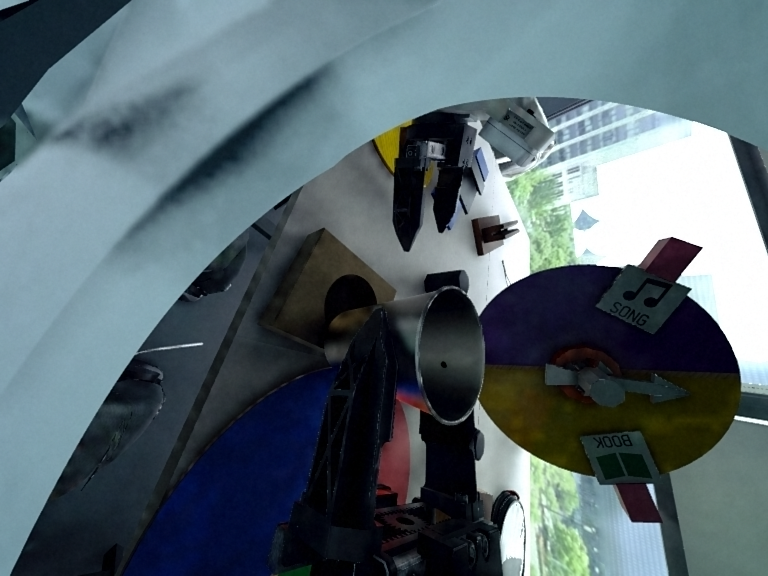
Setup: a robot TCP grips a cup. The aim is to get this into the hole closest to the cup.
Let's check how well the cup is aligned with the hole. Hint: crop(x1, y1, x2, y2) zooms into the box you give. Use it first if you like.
crop(210, 140, 490, 420)
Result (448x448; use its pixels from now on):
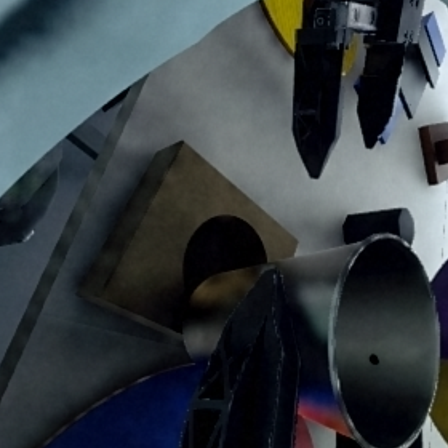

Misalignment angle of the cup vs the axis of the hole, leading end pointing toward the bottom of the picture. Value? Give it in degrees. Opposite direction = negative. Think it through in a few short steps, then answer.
Leading end at (226,322)
50 mm back along its center line: (311,330)
If it were straight, that would be at (316,334)
The difference has a component of 4.2 px toward the top of the picture
At about 2.92 px/mm, that's 4.2 / 2.92 = 1.4 mm
Its rear end leans asin(1.4 / 50) = 2° that way, so its leading end points toward the bottom of the picture
Answer: 2

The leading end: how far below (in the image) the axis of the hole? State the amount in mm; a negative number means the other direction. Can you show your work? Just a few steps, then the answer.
Leading end at (226,322), hole at (230,268)
Gap along the axis ≈ 2.9 mm
Pushed straight in, it lands at (221,322)
Its miss has a component of 53.7 px toward the bottom of the picture
Scale that way ≈ 2.2 px/mm
Offset = 53.7 / 2.2 = 24.4 mm
Answer: 24.4

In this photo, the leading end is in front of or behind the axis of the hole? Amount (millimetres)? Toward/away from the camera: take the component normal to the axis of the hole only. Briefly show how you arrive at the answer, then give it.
Leading end at (226,322), hole at (230,268)
Gap along the axis ≈ 2.9 mm
Pushed straight in, it lands at (221,322)
Its miss has a component of 4.2 px toward the viewer
Scale that way ≈ 1.69 px/mm
Offset = 4.2 / 1.69 = 2.5 mm
Answer: 2.5 mm in front
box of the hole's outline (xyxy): [182, 214, 267, 323]
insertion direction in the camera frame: [-0.74, 0.08, 0.67]
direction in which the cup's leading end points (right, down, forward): [-0.70, 0.11, 0.71]
